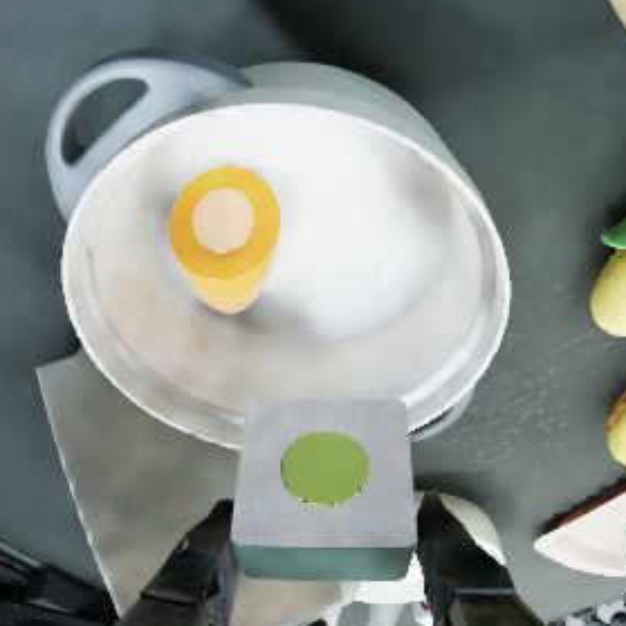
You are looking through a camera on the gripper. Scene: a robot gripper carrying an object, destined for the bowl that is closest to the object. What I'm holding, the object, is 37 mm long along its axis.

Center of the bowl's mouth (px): (280, 324)
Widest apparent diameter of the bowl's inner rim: 437 px
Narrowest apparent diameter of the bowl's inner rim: 338 px
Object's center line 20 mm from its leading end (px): (325, 496)
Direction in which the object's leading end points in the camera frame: [-0.01, -0.65, 0.76]
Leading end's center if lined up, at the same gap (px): (273, 384)
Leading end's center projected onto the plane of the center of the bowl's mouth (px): (328, 364)
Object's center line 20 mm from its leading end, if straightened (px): (325, 494)
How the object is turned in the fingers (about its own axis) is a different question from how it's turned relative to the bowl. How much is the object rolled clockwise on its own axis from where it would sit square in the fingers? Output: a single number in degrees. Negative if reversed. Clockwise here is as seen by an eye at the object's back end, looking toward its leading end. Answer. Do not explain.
0
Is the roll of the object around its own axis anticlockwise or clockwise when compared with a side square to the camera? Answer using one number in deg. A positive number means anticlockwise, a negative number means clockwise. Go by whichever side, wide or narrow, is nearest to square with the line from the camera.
1
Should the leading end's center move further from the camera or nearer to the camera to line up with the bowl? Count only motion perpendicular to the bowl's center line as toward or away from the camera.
Nearer
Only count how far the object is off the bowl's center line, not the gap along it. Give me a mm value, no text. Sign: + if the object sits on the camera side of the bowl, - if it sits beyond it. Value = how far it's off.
-13.3
